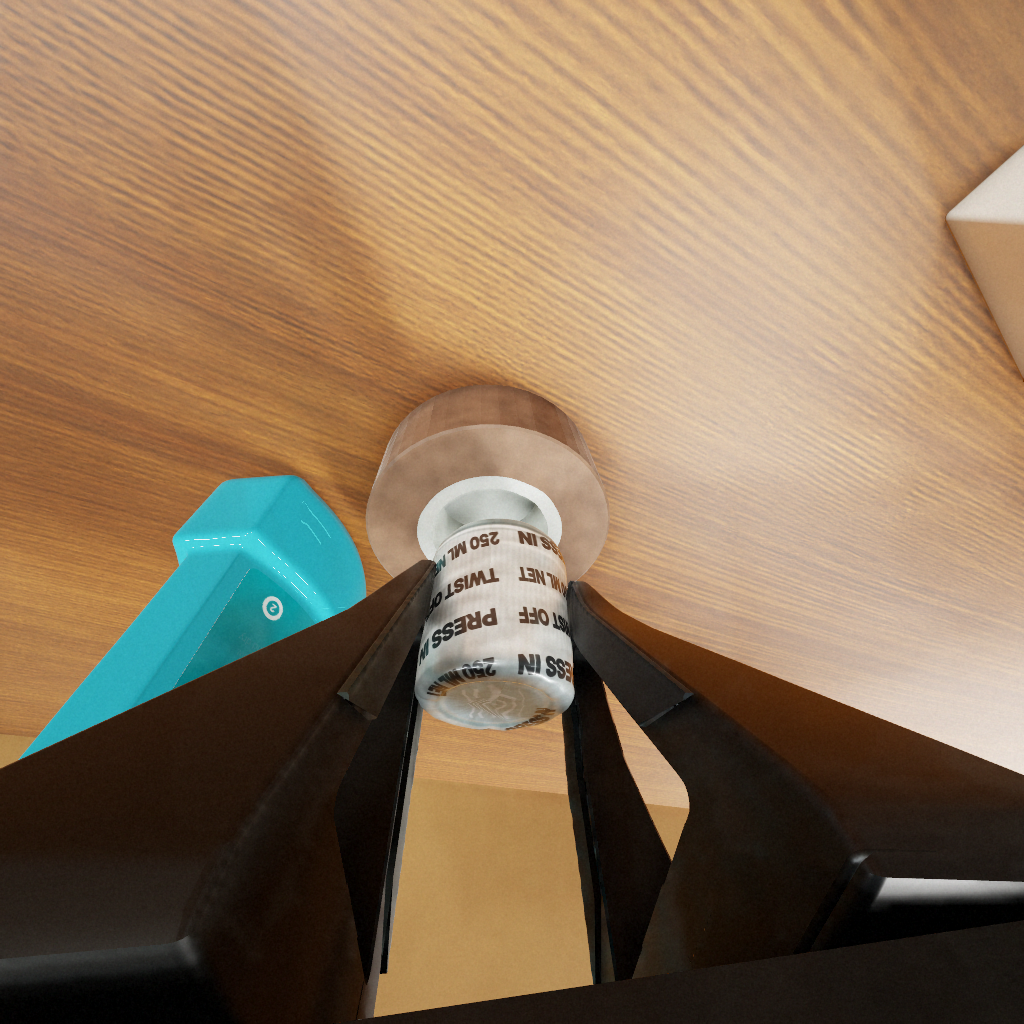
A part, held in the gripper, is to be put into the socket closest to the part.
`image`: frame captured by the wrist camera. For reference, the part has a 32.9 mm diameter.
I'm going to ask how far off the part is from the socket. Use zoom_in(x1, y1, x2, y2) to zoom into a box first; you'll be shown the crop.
zoom_in(290, 370, 670, 750)
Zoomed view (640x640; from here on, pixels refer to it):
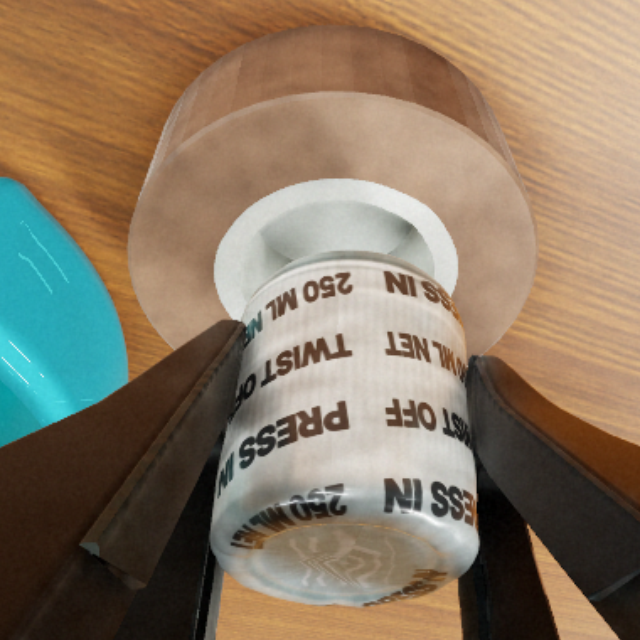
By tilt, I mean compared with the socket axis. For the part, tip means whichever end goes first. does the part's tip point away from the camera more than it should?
no
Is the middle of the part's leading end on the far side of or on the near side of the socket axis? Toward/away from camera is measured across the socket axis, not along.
near side
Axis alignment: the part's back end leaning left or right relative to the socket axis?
left
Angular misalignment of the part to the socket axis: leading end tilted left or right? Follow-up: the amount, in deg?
3 degrees right
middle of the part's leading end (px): x=352, y=317
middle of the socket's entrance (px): x=337, y=278
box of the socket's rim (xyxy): [238, 200, 434, 345]
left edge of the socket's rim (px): x=238, y=282
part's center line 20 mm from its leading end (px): x=348, y=436
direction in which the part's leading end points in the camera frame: [0.00, -0.70, 0.72]
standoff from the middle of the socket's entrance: 14.9 mm
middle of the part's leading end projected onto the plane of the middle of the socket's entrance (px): x=349, y=255
